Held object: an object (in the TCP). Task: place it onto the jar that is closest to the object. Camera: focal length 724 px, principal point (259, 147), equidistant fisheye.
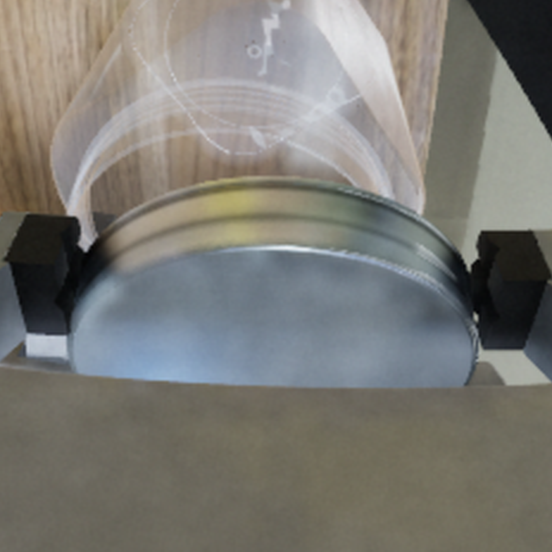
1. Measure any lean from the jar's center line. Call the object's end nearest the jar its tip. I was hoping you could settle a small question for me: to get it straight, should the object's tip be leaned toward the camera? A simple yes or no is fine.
No

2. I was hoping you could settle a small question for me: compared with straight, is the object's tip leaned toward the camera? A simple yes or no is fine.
Yes

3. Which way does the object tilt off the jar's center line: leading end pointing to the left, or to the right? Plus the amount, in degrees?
Left, 2°

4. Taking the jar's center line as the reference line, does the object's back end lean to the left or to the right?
Right
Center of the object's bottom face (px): (273, 318)
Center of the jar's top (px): (225, 274)
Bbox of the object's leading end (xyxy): [76, 175, 471, 410]
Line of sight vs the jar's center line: 41°
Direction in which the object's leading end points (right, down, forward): [0.03, -0.66, 0.75]

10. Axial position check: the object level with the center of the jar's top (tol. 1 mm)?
No
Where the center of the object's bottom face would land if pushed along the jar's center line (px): (275, 277)
